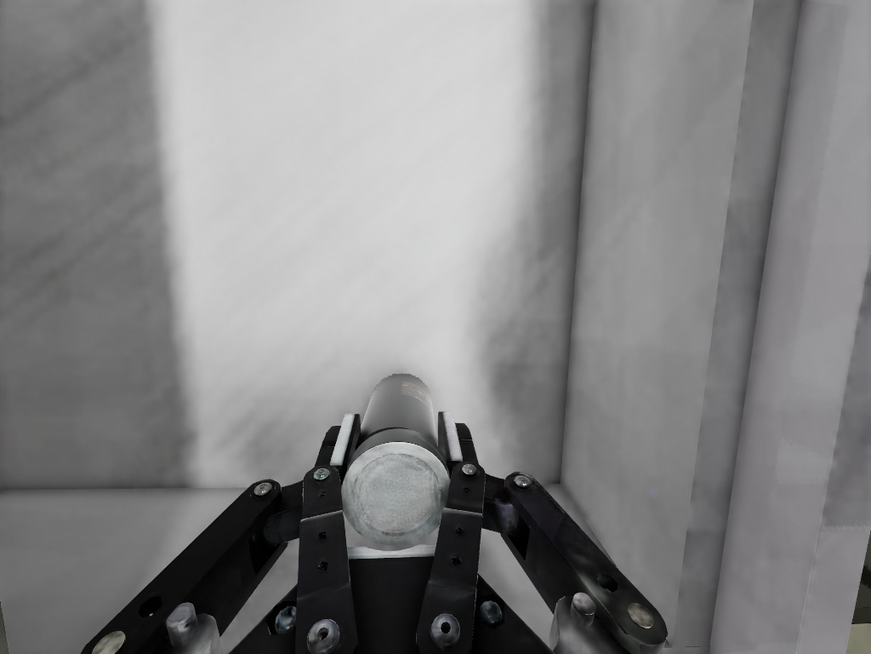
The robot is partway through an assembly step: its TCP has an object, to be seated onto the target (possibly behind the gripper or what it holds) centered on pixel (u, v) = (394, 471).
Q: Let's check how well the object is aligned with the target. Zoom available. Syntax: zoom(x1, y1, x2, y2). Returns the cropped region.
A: zoom(290, 360, 510, 580)
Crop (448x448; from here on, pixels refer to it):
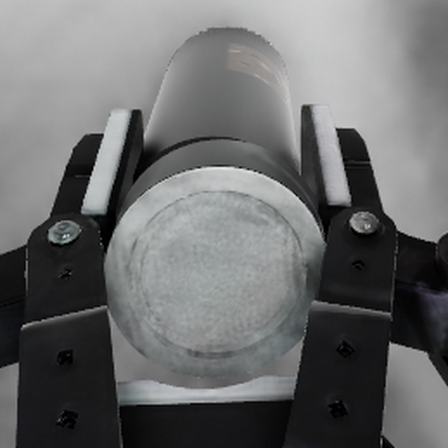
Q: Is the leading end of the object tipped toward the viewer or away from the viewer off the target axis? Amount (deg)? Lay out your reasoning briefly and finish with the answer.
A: If it were straight, the object would be seen about 30° from end-on
It's seen about 29° from end-on
Its back end leans 30 - 29 = 1° toward the viewer, so its leading end points away from the viewer
Answer: 1 degree away
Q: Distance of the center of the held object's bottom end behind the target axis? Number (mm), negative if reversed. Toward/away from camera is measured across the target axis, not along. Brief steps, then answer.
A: Leading end at (219, 238), target at (212, 225)
Gap along the axis ≈ 12.7 mm
Pushed straight on, it lands at (222, 205)
Its miss has a component of 20.9 px toward the viewer
Scale that way ≈ 4.37 px/mm
Offset = 20.9 / 4.37 = 4.8 mm
Answer: -4.8
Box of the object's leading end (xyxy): [116, 139, 321, 333]
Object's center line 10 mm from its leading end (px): (217, 266)
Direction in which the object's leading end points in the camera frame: [-0.05, -0.12, 0.99]
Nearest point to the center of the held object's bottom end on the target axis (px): (208, 260)
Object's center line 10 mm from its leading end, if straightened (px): (217, 268)
